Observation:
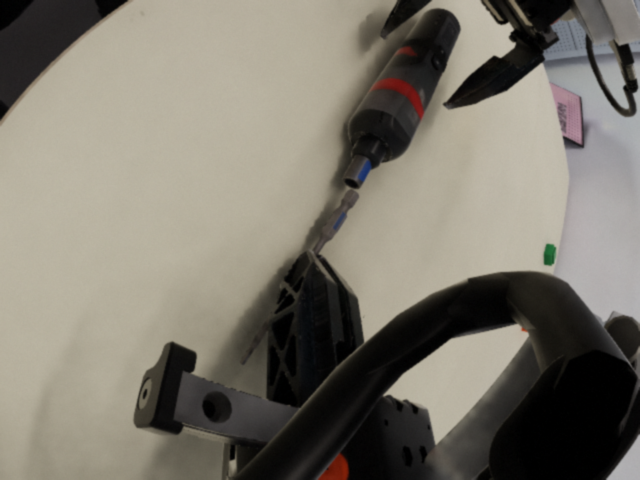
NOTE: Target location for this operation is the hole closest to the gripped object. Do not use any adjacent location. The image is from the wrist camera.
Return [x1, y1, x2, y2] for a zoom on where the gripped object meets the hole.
[290, 150, 390, 250]
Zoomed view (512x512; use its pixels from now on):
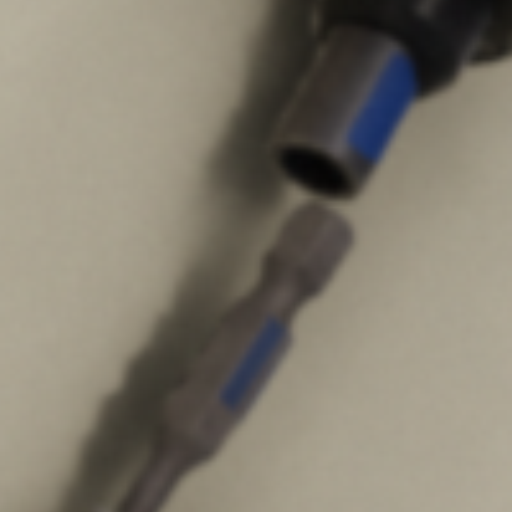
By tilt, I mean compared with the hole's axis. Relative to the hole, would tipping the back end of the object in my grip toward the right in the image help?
Yes
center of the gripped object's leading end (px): (329, 217)
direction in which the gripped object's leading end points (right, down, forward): [0.54, -0.83, 0.14]
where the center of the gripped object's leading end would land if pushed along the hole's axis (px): (346, 186)
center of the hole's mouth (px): (313, 171)
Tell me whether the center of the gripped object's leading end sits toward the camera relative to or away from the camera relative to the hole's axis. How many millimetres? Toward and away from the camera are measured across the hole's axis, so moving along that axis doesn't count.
toward, 1 mm
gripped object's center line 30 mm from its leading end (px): (159, 477)
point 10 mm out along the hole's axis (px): (266, 253)
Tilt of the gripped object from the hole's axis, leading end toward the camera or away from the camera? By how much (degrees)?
toward, 6°
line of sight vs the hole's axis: 64°
